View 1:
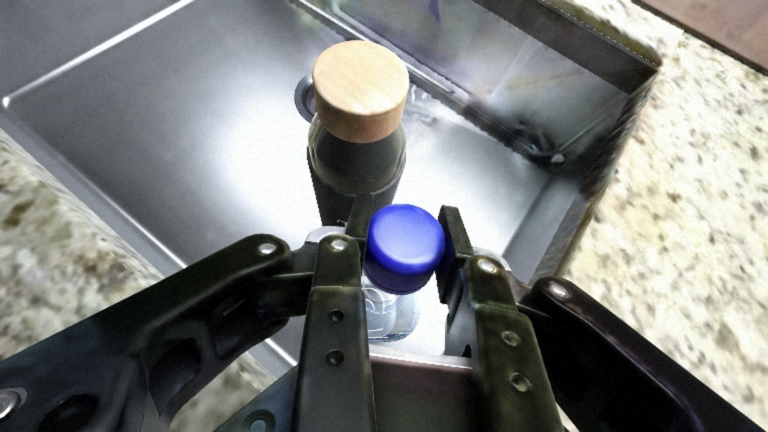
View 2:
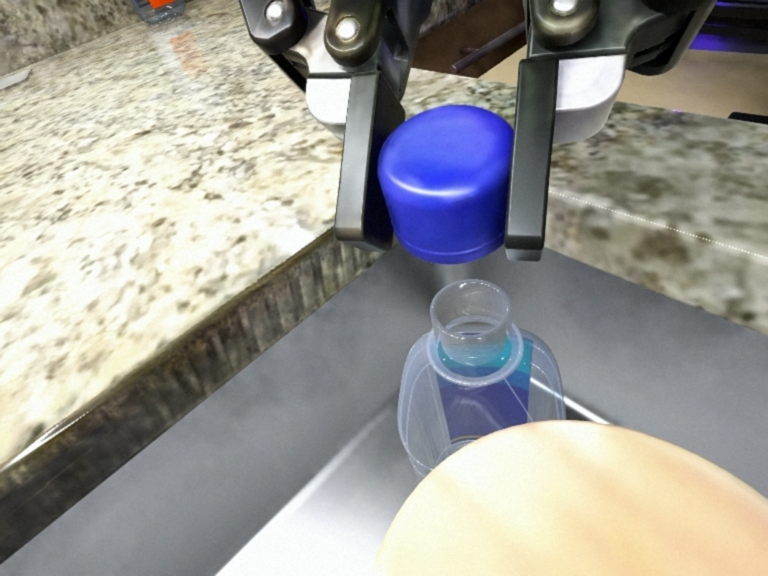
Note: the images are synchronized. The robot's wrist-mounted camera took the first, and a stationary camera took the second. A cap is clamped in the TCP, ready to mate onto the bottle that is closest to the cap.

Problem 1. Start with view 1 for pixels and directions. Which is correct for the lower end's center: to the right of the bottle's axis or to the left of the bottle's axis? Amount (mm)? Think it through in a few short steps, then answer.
Lower end at (397, 259), bottle at (384, 280)
Gap along the axis ≈ 38.4 mm
Pushed straight on, it lands at (386, 275)
Its miss has a component of 2.6 px to the right
Scale that way ≈ 1.84 px/mm
Offset = 2.6 / 1.84 = 1.4 mm
Answer: right, 1.4 mm
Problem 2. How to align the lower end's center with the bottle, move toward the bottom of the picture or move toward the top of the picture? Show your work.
Lower end at (397, 259), bottle at (384, 280)
Gap along the axis ≈ 38.4 mm
Pushed straight on, it lands at (386, 275)
Its miss has a component of 4.5 px toward the top of the picture
Scale that way ≈ 1.86 px/mm
Offset = 4.5 / 1.86 = 2.4 mm
Answer: down
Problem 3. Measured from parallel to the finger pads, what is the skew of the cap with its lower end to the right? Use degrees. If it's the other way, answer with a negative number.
0
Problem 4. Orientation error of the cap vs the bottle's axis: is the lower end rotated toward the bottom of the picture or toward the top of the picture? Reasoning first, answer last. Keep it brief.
Lower end at (397, 259)
20 mm back along its center line: (405, 236)
If it were straight, that would be at (406, 246)
The difference has a component of 11.0 px toward the top of the picture
At about 2.63 px/mm, that's 11.0 / 2.63 = 4.2 mm
Its top leans asin(4.2 / 20) = 12° that way, so its lower end points toward the bottom of the picture
Answer: down
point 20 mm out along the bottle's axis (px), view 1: (388, 273)
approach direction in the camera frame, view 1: [-0.11, 0.36, 0.92]
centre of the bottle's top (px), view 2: (470, 307)
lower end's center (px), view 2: (454, 213)
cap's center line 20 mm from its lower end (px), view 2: (445, 151)
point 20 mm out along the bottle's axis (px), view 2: (465, 261)
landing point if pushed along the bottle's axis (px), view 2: (465, 313)
